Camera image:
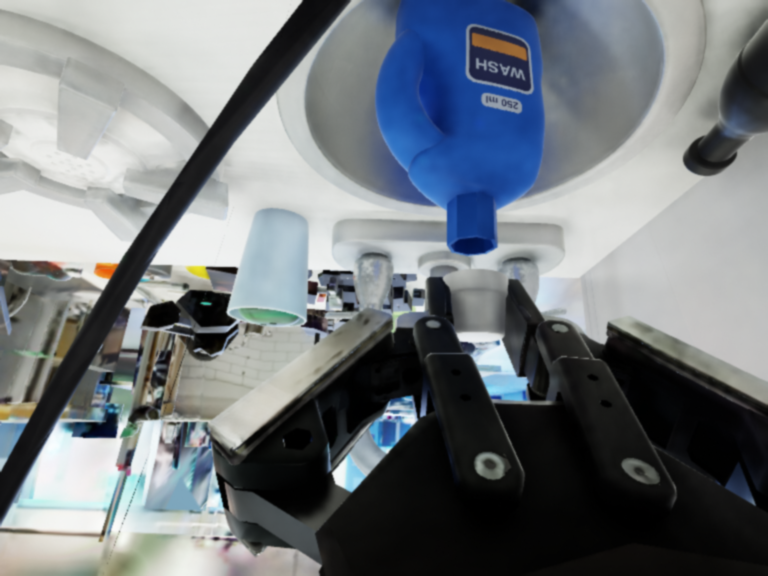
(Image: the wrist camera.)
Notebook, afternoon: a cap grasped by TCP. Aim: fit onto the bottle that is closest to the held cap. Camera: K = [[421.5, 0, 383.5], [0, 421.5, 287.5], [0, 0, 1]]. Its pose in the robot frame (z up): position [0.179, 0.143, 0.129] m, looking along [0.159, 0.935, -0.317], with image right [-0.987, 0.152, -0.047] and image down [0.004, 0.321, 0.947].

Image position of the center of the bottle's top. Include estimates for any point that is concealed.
(472, 246)
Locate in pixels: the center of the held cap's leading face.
(474, 279)
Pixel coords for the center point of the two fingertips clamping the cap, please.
(470, 298)
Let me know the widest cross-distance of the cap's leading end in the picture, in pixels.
66 px
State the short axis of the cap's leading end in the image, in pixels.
21 px
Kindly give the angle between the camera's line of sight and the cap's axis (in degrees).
71°
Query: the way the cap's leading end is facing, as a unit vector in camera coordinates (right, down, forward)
[0.05, -0.95, 0.31]
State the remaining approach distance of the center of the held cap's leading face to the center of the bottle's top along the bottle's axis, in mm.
13.6 mm
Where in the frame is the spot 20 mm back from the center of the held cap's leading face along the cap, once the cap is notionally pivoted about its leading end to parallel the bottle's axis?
(475, 329)
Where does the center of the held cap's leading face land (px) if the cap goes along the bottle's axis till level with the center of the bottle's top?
(473, 247)
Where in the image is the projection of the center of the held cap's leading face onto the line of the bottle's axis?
(472, 278)
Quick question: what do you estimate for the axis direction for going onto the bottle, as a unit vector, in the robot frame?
[0.00, 0.00, -1.00]
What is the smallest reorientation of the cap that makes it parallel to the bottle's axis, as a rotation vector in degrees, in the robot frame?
[1, 0, 0]
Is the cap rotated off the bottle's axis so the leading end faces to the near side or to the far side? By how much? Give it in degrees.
Near side, 1°
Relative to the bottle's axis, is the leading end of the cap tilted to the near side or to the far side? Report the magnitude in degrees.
Near side, 1°
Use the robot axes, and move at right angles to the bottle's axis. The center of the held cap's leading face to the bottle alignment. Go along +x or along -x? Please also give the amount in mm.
+x, 0.7 mm
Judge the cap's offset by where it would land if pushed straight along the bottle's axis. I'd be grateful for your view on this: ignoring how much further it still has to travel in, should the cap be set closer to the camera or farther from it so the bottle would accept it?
closer
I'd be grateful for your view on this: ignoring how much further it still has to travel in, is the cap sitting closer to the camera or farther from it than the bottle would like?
farther
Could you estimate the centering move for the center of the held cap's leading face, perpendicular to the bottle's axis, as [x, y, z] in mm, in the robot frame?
[0.7, -1.5, 0.0]
